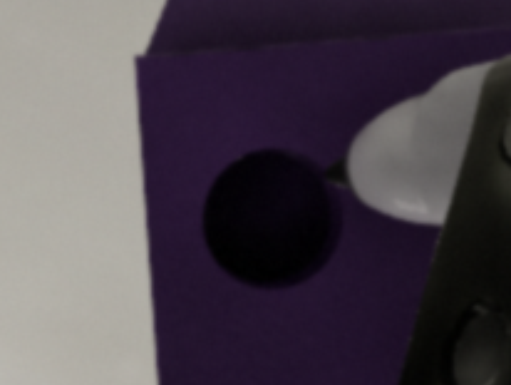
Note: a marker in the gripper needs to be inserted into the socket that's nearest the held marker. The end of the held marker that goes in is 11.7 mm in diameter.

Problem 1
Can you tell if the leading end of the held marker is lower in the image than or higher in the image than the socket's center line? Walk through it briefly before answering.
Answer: Leading end at (337, 172), socket at (273, 218)
Gap along the axis ≈ 13.2 mm
Pushed straight in, it lands at (325, 174)
Its miss has a component of 43.6 px toward the top of the picture
Scale that way ≈ 8.52 px/mm
Offset = 43.6 / 8.52 = 5.1 mm
Answer: higher
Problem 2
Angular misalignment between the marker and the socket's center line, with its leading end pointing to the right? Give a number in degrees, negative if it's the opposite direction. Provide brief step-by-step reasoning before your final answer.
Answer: Leading end at (337, 172)
20 mm back along its center line: (438, 158)
If it were straight, that would be at (359, 169)
The difference has a component of 81.9 px to the right
At about 10.13 px/mm, that's 81.9 / 10.13 = 8.1 mm
Its tail end leans asin(8.1 / 20) = 24° that way, so its leading end points to the left
Answer: -24
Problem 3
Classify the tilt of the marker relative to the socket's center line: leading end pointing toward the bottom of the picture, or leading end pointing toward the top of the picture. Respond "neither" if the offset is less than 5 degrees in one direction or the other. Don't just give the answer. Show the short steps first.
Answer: Leading end at (337, 172)
20 mm back along its center line: (438, 158)
If it were straight, that would be at (359, 169)
The difference has a component of 11.9 px toward the top of the picture
At about 10.3 px/mm, that's 11.9 / 10.3 = 1.2 mm
Its tail end leans asin(1.2 / 20) = 3° that way, so its leading end points toward the bottom of the picture
Answer: neither
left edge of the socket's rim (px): (202, 218)
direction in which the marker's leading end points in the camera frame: [-0.58, 0.16, 0.80]
